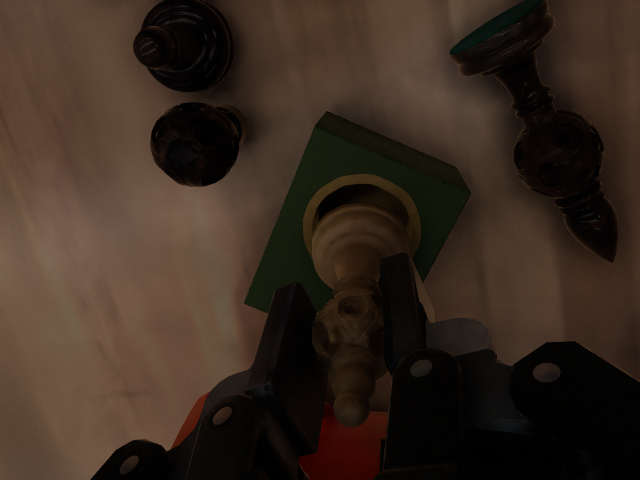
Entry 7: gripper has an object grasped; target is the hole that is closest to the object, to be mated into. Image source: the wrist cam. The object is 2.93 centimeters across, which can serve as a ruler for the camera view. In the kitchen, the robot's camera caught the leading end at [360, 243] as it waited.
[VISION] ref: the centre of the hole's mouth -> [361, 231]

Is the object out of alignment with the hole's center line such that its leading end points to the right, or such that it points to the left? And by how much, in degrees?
left, 1°

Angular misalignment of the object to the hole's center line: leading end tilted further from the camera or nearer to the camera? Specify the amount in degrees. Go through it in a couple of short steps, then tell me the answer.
If it were straight, the object would be seen about 21° from end-on
It's seen about 30° from end-on
Its tail end leans 30 - 21 = 9° further from the camera, so its leading end points nearer to the camera
So: nearer, 9°

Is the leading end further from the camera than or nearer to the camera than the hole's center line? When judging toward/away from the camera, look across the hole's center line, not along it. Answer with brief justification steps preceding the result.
Leading end at [360, 243], hole at [361, 231]
Gap along the axis ≈ 3.4 mm
Pushed straight in, it lands at [361, 240]
Its miss has a component of 8.9 px further from the camera
Scale that way ≈ 3.06 px/mm
Offset = 8.9 / 3.06 = 2.9 mm
So: further

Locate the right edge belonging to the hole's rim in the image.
[411, 236]

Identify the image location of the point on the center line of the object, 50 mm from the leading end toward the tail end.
[352, 355]

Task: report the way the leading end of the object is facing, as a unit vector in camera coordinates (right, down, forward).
[0.10, -0.49, 0.86]

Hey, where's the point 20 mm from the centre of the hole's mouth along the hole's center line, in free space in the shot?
[358, 255]

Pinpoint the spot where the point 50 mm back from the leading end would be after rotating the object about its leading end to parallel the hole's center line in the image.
[351, 324]
